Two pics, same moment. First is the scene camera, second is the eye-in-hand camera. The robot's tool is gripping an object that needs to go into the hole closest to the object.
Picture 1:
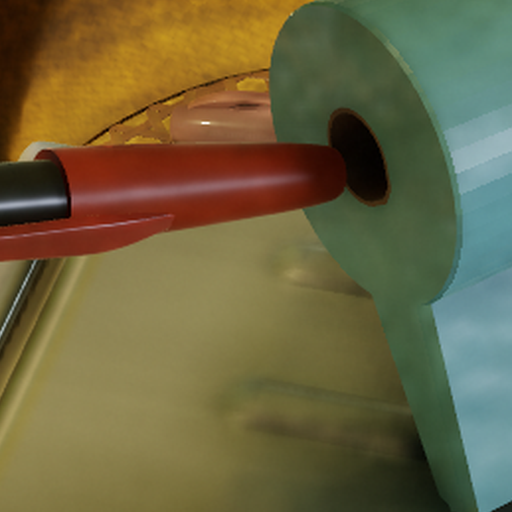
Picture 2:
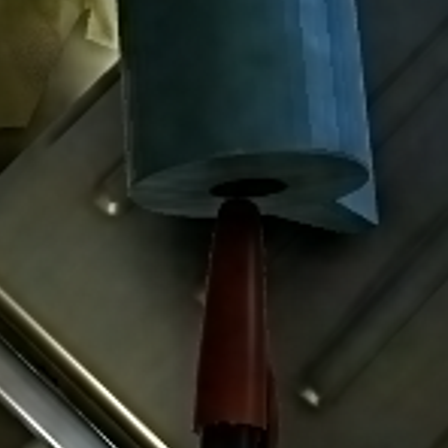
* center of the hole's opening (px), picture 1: (358, 158)
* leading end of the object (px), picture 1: (333, 172)
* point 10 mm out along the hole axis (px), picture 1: (289, 186)
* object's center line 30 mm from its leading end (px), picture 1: (106, 192)
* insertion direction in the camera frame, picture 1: [0.79, -0.36, 0.50]
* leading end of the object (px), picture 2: (239, 207)
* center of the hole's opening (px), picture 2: (249, 188)
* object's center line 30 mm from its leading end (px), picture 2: (231, 385)
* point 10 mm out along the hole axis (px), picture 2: (254, 250)
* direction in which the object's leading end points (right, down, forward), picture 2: [0.05, -0.92, 0.38]
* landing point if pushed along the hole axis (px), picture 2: (238, 193)
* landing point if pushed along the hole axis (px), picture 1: (349, 166)

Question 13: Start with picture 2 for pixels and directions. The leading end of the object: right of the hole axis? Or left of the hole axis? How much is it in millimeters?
left, 2 mm

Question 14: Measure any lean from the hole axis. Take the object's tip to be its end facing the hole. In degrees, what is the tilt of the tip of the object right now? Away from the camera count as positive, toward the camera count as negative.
+14°

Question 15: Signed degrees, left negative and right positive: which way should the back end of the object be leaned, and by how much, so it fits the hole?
+6°

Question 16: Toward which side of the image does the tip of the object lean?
Right

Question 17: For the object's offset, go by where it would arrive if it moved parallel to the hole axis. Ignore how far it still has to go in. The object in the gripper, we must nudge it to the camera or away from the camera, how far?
To the camera, 2 mm.
